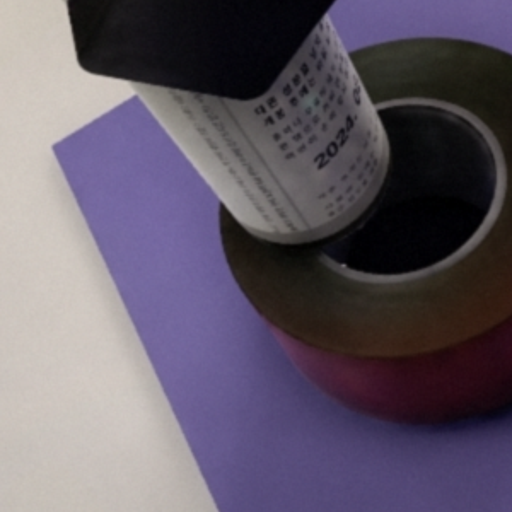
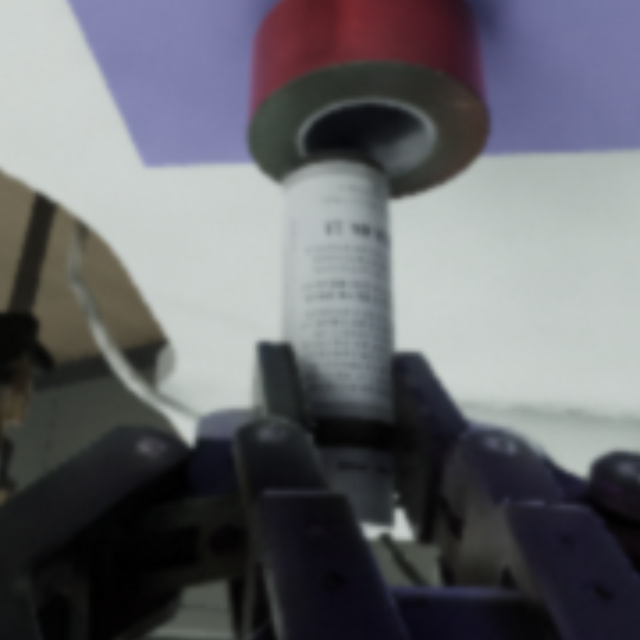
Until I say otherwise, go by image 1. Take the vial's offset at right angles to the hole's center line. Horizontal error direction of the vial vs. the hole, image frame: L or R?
L
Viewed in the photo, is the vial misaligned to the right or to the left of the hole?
Left
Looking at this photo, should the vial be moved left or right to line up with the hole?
It should be moved right.
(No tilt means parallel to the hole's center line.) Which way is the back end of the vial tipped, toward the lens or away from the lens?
Toward the lens
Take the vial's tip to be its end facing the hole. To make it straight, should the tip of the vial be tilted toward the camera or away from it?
The tip should be tilted 2° toward the camera.
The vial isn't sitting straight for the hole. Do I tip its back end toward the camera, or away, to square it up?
Away
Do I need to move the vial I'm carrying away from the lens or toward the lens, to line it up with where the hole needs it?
I need to move it toward the lens.
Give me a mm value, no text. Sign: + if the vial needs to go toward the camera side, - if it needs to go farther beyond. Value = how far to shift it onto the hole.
5.9
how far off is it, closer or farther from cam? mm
farther, 5.9 mm
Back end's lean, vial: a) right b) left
b
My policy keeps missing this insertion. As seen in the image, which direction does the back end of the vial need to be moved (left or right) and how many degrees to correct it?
Right, 3 degrees
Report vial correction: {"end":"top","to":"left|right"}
{"end":"top","to":"right"}
